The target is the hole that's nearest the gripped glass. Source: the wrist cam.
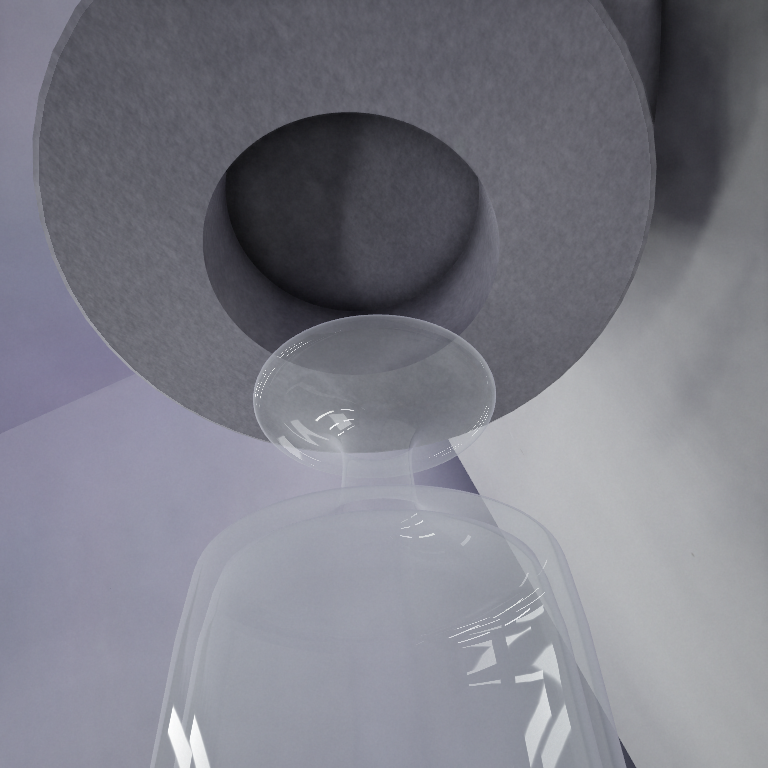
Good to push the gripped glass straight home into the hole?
No. Swing the gripped glass's back end 5.1 degrees towards the camera, pivoting on its leading end. Move the gripped glass 4.5 mm left and 32.2 mm towards the camera. Then push it straight in.
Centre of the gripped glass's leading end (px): (375, 399)
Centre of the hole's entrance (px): (353, 266)
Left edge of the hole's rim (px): (205, 268)
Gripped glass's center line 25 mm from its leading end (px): (378, 490)
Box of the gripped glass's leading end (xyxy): [255, 310, 493, 465]
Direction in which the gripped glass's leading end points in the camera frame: [-0.04, -0.75, 0.67]
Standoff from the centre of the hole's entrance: 7.2 mm
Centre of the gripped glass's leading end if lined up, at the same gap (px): (352, 285)
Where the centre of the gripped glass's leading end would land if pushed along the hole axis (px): (374, 379)
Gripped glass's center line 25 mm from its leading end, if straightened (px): (377, 484)
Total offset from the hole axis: 32.5 mm
